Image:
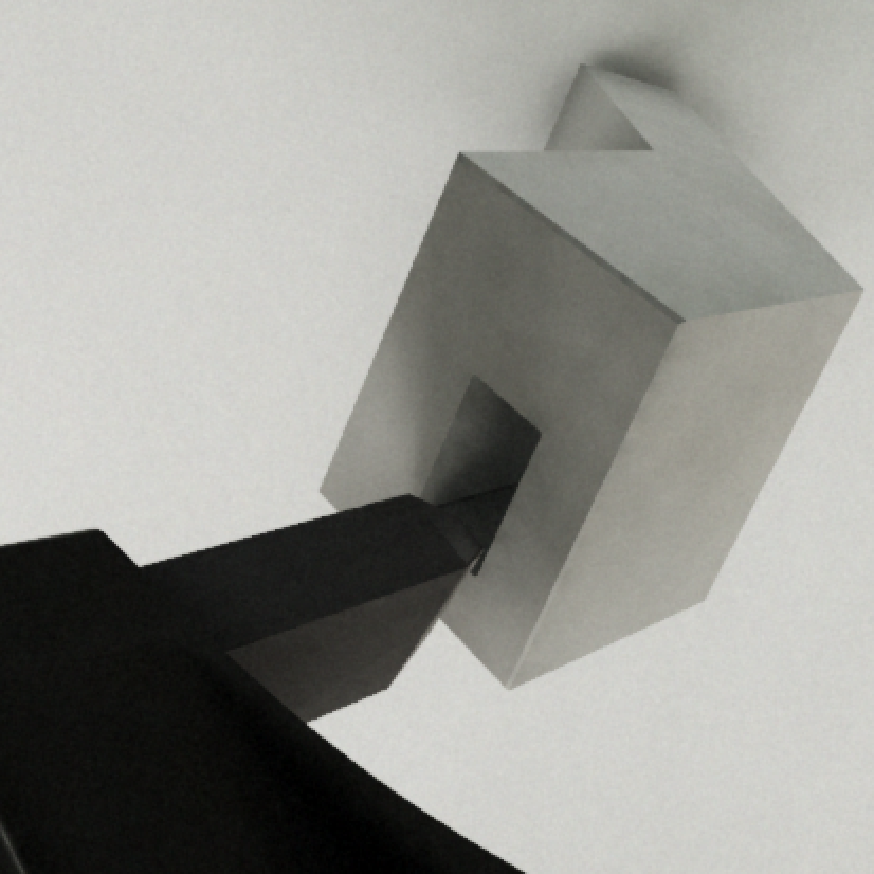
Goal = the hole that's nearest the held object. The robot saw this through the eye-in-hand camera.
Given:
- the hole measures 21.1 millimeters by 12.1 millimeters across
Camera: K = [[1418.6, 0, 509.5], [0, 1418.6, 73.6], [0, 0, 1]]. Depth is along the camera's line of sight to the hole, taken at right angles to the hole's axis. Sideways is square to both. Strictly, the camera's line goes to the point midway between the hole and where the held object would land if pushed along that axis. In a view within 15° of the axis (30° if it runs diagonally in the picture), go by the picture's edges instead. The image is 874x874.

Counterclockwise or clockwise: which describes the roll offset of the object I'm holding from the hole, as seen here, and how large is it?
Clockwise, 8°.

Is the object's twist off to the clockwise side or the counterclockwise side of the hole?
clockwise
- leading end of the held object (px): [444, 574]
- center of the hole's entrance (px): [474, 475]
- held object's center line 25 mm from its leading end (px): [283, 631]
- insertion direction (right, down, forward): [0.64, 0.04, 0.77]
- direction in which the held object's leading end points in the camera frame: [0.63, 0.04, 0.78]
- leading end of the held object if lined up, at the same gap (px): [441, 484]
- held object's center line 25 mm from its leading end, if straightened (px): [280, 630]
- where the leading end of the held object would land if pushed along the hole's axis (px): [477, 563]
